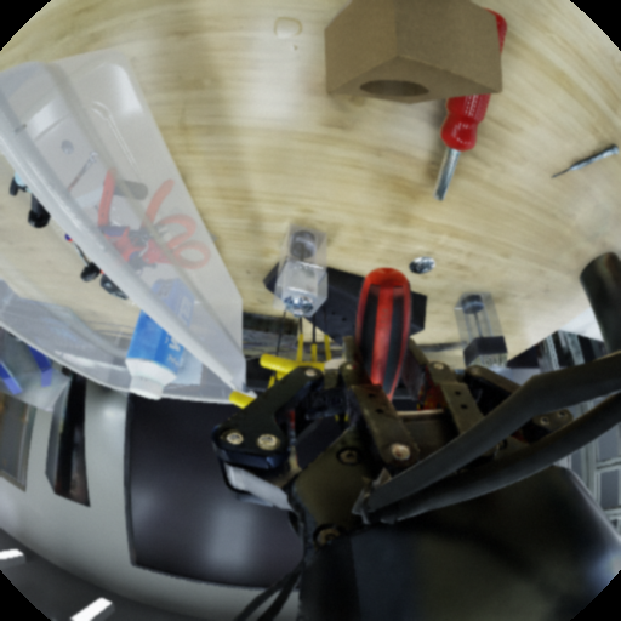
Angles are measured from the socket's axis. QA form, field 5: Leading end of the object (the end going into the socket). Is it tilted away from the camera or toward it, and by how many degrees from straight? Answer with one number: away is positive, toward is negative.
7°

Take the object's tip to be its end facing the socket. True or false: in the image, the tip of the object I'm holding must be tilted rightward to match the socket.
True

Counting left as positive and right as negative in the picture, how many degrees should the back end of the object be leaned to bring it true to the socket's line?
2°
